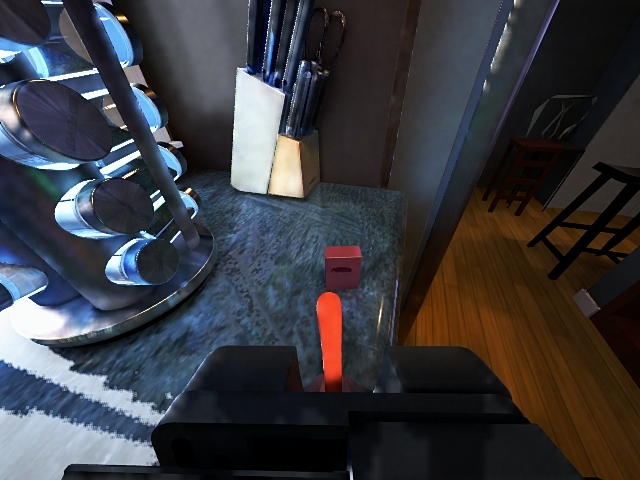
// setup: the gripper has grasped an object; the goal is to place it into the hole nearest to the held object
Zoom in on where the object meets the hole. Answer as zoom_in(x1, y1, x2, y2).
zoom_in(250, 220, 410, 380)
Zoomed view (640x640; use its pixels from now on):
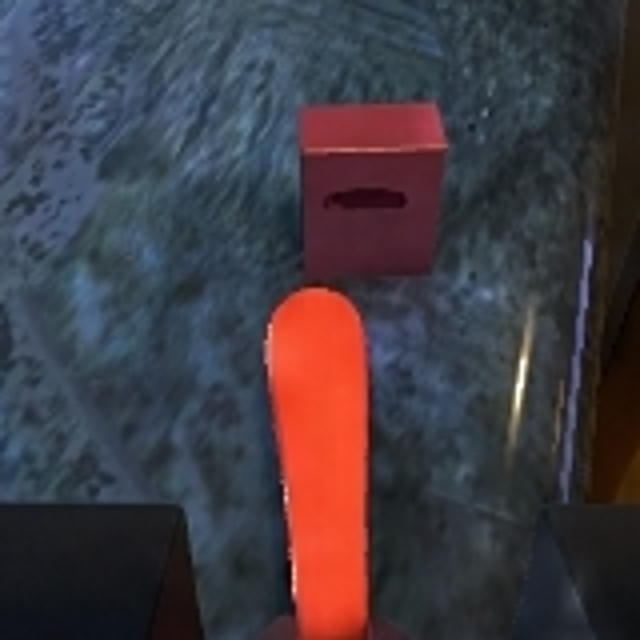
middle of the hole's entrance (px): (365, 199)
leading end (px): (314, 293)
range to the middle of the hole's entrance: 23.0 cm
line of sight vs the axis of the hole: 46°
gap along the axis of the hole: 33.6 mm
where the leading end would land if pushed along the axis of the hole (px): (308, 193)
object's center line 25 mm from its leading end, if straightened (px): (320, 388)
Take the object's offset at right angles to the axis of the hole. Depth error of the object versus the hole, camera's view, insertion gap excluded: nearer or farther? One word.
nearer
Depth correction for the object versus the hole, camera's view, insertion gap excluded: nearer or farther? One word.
farther
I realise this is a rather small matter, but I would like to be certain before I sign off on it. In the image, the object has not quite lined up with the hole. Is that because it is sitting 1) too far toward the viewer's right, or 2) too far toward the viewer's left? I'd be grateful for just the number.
2
